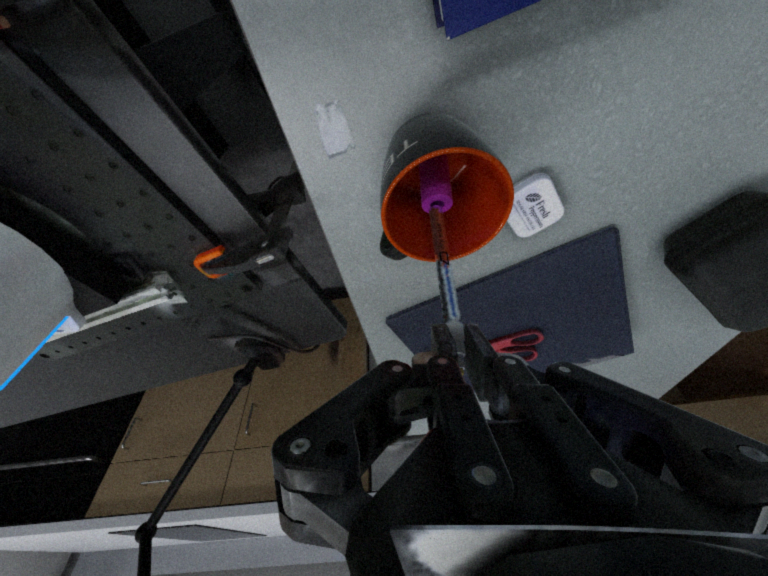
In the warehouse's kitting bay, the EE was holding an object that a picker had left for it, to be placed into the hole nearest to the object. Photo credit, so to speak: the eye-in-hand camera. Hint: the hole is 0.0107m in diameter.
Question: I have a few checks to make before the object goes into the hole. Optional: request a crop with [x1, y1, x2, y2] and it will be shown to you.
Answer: [380, 190, 480, 290]
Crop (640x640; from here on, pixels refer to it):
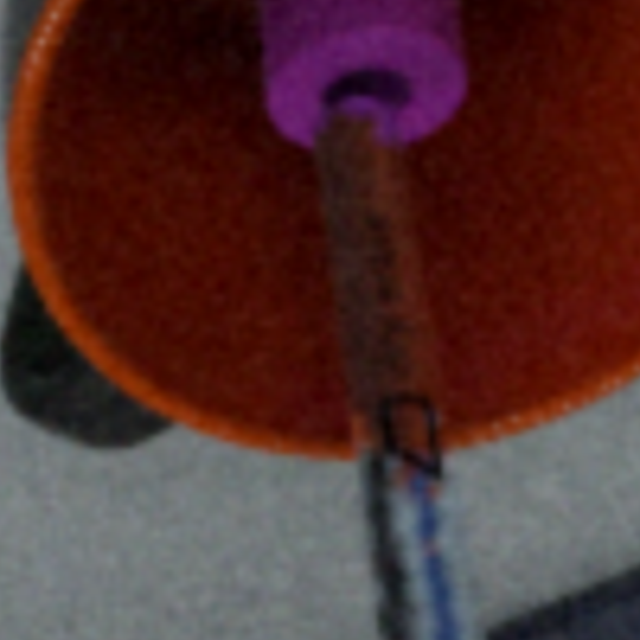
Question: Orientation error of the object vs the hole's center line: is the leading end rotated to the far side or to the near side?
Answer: Far side
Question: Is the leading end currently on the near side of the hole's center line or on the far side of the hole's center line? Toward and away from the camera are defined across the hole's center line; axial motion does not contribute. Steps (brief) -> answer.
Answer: Leading end at (354, 126), hole at (366, 96)
Gap along the axis ≈ 5.6 mm
Pushed straight in, it lands at (351, 86)
Its miss has a component of 11.6 px to the near side
Scale that way ≈ 5.17 px/mm
Offset = 11.6 / 5.17 = 2.2 mm
So: Near side
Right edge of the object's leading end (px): (397, 119)
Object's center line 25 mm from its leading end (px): (377, 277)
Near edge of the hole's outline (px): (363, 68)
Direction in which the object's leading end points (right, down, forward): [0.00, -0.81, 0.59]
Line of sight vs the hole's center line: 54 degrees
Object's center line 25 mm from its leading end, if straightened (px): (371, 313)
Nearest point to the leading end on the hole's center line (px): (370, 135)
